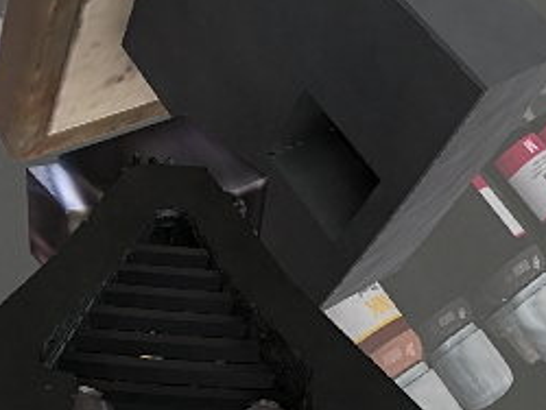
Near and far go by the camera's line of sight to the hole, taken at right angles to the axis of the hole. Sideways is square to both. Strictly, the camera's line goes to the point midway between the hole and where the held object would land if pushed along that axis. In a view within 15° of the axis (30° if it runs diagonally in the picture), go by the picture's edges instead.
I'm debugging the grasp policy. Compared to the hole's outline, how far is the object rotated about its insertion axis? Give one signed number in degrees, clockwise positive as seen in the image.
-21°
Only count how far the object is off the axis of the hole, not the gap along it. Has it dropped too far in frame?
No
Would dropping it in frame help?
Yes
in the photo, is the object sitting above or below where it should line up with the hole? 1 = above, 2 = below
1
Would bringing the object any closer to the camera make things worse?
Yes
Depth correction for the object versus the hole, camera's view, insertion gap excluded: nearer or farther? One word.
farther
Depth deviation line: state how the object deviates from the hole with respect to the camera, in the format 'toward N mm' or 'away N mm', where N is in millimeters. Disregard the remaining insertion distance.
toward 3 mm
